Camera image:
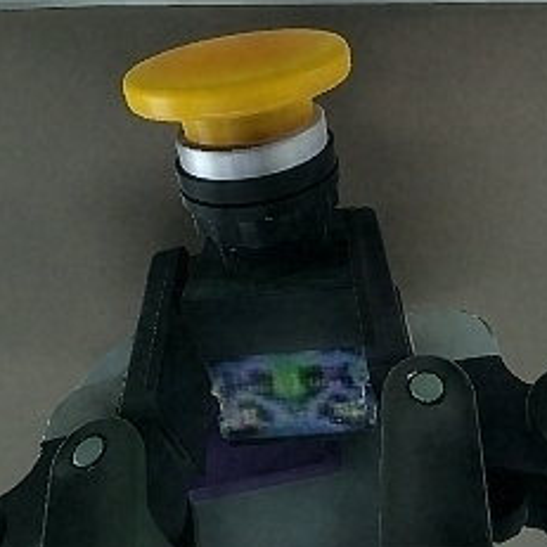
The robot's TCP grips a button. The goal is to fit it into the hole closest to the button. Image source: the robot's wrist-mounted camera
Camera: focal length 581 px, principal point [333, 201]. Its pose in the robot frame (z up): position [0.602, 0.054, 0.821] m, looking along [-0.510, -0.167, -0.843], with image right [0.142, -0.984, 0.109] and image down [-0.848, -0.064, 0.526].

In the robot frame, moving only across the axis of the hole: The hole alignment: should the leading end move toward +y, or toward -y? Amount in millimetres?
15.4 mm +y
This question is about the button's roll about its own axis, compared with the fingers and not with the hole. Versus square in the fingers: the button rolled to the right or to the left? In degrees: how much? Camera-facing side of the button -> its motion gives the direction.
4° left
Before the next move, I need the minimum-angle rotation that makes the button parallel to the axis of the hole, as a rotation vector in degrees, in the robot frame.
[1, -5, -2]
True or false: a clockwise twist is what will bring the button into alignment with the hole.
False
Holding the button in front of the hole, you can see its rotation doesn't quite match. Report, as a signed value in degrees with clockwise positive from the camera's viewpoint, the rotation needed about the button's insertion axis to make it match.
-10 degrees
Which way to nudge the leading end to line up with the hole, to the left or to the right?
Left
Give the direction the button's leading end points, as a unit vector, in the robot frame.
[-0.96, -0.26, 0.09]
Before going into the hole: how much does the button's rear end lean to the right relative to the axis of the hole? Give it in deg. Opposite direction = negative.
-1
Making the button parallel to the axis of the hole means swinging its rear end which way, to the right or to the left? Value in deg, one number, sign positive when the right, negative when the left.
1
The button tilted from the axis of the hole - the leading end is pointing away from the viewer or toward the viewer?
Toward
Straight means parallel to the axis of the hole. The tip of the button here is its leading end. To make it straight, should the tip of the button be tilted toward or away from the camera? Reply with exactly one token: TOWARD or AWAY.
AWAY
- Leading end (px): [305, 391]
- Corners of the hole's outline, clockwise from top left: [162, 382], [314, 353], [334, 460], [150, 498]
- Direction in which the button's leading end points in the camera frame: [0.13, 0.88, 0.46]
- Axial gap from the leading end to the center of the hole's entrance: 6.9 mm
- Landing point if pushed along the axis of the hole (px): [308, 411]
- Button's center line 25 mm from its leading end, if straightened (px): [291, 310]
